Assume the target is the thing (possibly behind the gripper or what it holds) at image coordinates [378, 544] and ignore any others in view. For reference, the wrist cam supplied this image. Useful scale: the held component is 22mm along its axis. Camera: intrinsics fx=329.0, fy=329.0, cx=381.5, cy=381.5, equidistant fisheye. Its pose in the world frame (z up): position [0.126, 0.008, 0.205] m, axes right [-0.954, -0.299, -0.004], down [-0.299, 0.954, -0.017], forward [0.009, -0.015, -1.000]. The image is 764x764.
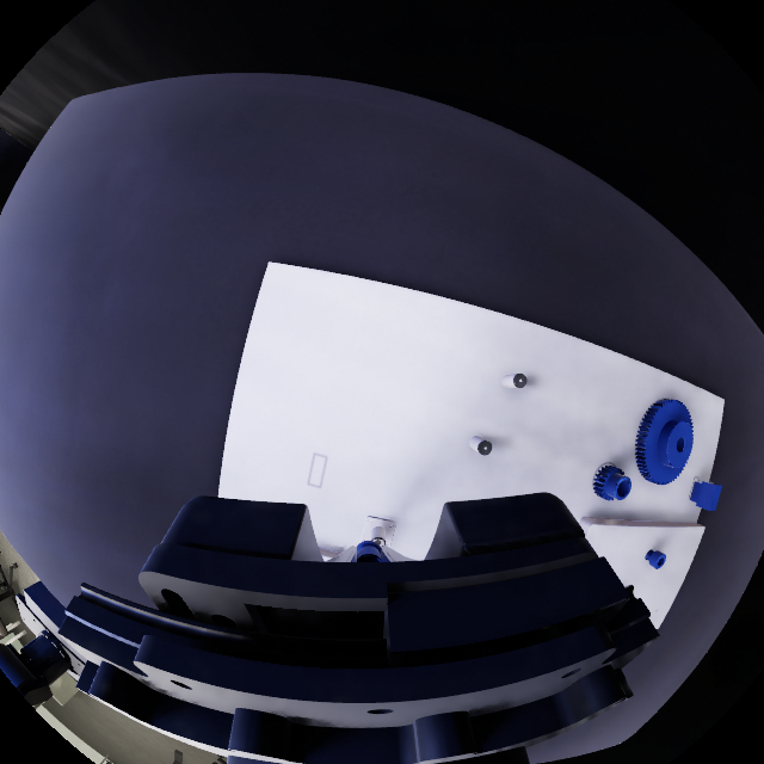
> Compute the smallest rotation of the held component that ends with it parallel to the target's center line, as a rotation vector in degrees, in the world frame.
[-2, 3, 0]

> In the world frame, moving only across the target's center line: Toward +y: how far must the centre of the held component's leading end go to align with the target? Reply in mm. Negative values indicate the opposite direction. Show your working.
Move to the right ≈ 4.6 mm, along [-0.97, -0.24, 0.00]
Move further from the camera ≈ 1.2 mm, along [-0.24, 0.97, 0.00]
y: 4.6 × -0.24 + 1.2 × 0.97 = 0.1 mm
Answer: 0.1

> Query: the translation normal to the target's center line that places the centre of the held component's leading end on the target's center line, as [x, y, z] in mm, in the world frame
[-4.8, 0.0, 0.0]

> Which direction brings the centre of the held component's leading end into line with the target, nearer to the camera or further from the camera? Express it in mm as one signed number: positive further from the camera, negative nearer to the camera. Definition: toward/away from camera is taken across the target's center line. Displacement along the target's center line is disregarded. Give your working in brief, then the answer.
Leading end at x=368, y=552, target at x=378, y=544
Gap along the axis ≈ 11.8 mm
Pushed straight on, it lands at x=369, y=541
Its miss has a component of 1.9 px nearer to the camera
Scale that way ≈ 1.6 px/mm
Offset = 1.9 / 1.6 = 1.2 mm
Answer: 1.2

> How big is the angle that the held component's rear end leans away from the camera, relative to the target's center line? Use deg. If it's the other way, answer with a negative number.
-2

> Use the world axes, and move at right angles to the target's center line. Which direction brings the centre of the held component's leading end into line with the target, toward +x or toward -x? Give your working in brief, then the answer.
Move to the right ≈ 4.6 mm, along [-0.97, -0.24, 0.00]
Move further from the camera ≈ 1.2 mm, along [-0.24, 0.97, 0.00]
x: 4.6 × -0.97 + 1.2 × -0.24 = -4.8 mm
Answer: -x

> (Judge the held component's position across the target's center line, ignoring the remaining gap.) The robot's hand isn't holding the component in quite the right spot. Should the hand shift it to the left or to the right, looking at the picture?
It should shift it to the right.

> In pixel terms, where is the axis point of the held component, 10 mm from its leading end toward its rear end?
x=369, y=561

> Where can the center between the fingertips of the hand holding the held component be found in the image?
x=367, y=552

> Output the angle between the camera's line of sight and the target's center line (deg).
27°

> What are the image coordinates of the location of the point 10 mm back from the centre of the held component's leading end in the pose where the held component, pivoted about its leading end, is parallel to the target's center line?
x=367, y=561
